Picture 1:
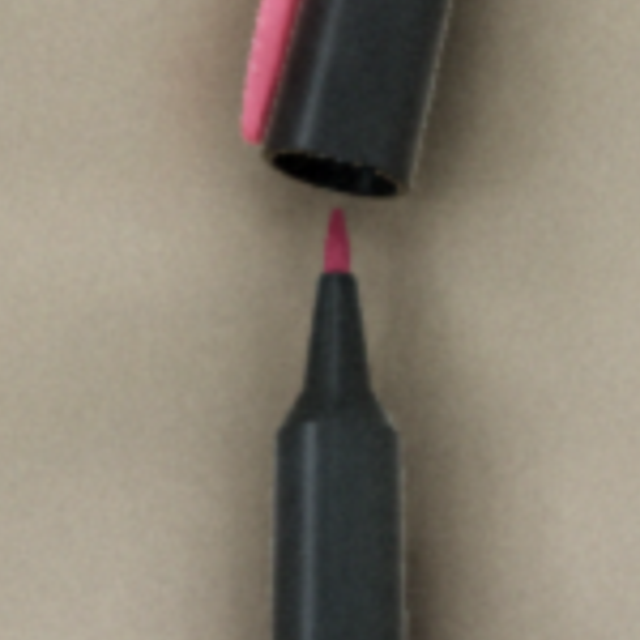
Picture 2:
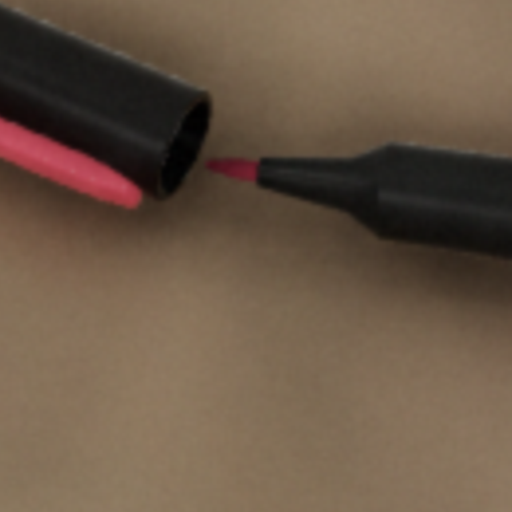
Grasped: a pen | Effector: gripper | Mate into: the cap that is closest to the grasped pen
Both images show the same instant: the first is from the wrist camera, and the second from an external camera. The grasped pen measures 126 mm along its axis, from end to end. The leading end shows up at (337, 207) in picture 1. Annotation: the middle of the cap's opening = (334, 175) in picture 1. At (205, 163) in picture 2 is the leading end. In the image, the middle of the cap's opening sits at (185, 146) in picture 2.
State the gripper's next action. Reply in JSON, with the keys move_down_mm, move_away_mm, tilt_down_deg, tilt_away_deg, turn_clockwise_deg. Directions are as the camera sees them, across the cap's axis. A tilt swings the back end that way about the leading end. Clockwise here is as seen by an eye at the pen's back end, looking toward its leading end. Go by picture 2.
{"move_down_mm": -0.7, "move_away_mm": -2.0, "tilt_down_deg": 16, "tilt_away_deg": 0, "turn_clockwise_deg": 0}
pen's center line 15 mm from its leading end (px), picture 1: (337, 425)
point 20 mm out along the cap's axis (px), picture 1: (264, 470)
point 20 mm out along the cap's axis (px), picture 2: (400, 244)
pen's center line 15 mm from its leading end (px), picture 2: (376, 188)
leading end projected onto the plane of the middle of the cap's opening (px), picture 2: (188, 156)
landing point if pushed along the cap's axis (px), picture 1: (342, 184)
